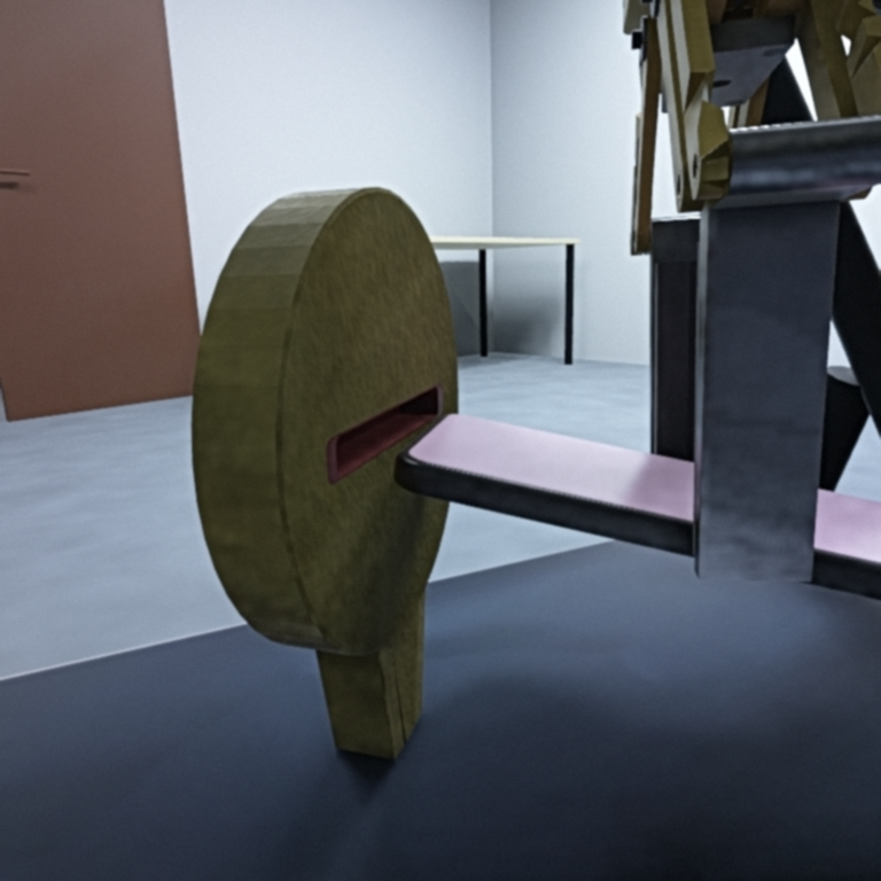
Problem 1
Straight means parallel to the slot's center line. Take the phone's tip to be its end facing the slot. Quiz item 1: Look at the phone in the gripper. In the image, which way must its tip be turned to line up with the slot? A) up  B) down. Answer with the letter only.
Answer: B
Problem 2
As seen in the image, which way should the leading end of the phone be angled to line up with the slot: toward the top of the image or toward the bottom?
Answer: bottom
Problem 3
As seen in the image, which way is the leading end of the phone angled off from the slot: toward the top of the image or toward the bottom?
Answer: top
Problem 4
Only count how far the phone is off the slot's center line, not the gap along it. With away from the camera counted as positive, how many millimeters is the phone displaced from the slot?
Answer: 7.7 mm
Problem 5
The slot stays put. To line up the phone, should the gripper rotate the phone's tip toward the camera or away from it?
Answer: Rotate the tip 9° away from the camera.
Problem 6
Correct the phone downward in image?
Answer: No
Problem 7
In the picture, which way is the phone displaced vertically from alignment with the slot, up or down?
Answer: Down
